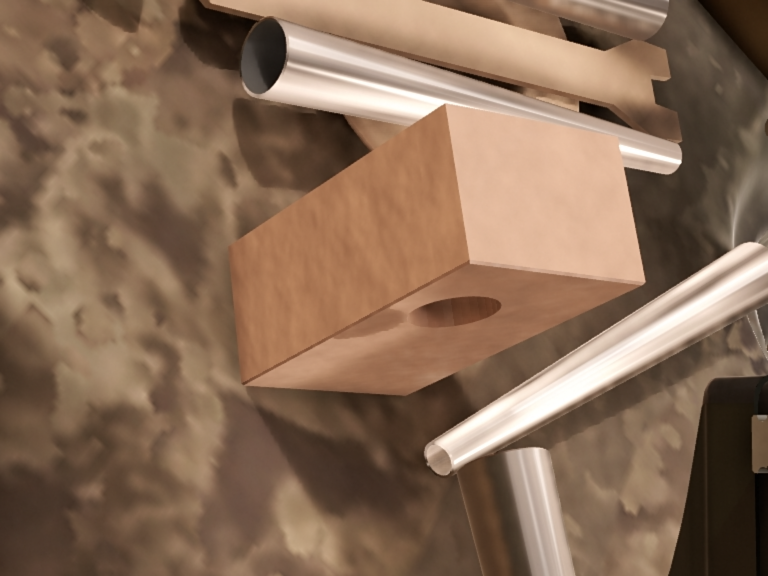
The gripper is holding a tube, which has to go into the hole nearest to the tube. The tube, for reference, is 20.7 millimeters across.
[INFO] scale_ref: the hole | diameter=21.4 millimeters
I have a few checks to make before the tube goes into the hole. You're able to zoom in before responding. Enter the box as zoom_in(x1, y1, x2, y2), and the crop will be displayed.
zoom_in(210, 136, 650, 576)
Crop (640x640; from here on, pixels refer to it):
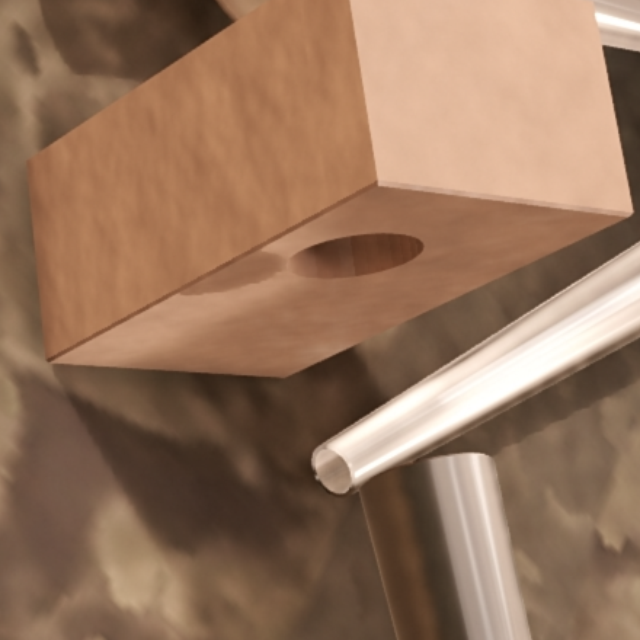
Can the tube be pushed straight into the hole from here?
No. Swing the tube's back end 4° to the left, pivoting on its leading end. Move the tube 5.6 mm to the left. Then guide it straight in.
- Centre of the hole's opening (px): (355, 256)
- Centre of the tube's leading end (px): (426, 473)
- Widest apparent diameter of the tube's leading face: 139 px
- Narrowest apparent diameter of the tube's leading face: 30 px
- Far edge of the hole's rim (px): (358, 276)
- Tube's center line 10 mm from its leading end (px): (441, 538)
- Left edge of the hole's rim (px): (286, 267)
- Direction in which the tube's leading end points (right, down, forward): [-0.20, -0.92, 0.33]
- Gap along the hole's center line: 35.4 mm
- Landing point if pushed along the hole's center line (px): (391, 250)
